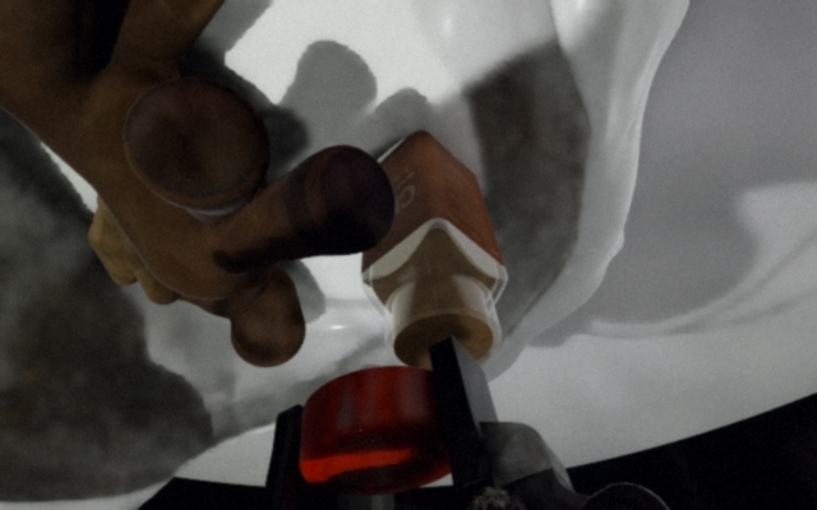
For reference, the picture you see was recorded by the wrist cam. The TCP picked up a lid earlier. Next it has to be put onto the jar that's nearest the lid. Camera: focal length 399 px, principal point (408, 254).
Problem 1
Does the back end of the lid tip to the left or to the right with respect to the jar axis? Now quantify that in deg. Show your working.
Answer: Leading end at (382, 409)
10 mm back along its center line: (385, 445)
If it were straight, that would be at (382, 446)
The difference has a component of 3.0 px to the right
At about 3.77 px/mm, that's 3.0 / 3.77 = 0.8 mm
Its back end leans asin(0.8 / 10) = 5° that way, so its leading end points to the left
Answer: Right, 5 degrees
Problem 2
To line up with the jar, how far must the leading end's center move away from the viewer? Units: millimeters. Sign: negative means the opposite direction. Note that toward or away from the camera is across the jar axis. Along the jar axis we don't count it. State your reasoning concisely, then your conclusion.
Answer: Leading end at (382, 409), jar at (443, 345)
Gap along the axis ≈ 21.0 mm
Pushed straight on, it lands at (382, 346)
Its miss has a component of 2.9 px toward the viewer
Scale that way ≈ 1.76 px/mm
Offset = 2.9 / 1.76 = 1.6 mm
Answer: +1.6
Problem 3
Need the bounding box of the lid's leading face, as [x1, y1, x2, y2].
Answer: [302, 365, 458, 444]
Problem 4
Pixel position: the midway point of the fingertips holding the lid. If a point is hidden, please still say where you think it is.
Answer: (380, 383)
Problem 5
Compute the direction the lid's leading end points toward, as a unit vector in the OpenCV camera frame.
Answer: [-0.12, -0.66, 0.74]
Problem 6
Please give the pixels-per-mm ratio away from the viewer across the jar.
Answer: 1.8
